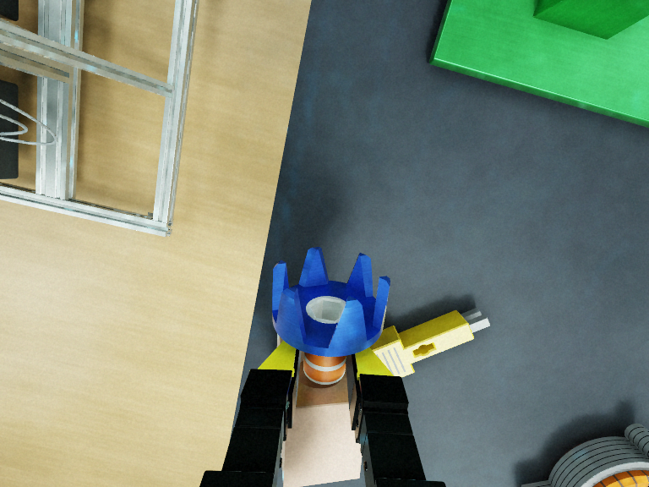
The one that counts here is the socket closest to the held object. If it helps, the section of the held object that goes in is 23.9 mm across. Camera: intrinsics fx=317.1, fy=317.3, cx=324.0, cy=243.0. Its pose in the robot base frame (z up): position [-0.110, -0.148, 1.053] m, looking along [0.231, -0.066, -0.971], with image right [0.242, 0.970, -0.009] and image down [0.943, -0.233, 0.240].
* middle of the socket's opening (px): (319, 371)
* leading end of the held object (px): (324, 368)
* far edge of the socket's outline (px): (320, 357)
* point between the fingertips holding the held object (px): (326, 331)
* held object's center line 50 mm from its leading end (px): (329, 294)
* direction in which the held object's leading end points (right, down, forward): [-0.05, 0.91, 0.41]
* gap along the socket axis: 4 mm
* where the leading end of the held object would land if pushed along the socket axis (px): (323, 374)
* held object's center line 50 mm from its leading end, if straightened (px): (329, 286)
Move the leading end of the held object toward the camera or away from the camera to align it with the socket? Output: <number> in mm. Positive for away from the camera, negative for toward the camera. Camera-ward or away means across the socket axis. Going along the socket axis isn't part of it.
2
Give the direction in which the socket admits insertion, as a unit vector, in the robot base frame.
[0.95, -0.30, 0.00]
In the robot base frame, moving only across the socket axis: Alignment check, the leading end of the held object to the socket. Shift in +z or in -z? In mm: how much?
-z, 2 mm
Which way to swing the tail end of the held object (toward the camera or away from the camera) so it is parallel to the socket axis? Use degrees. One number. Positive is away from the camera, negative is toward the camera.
10
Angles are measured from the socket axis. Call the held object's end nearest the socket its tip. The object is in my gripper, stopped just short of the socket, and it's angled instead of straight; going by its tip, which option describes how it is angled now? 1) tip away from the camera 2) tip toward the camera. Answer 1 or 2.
1
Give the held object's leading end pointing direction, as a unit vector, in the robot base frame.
[0.94, -0.29, -0.18]
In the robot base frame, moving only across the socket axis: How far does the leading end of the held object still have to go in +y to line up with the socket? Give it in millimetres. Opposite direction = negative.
-3
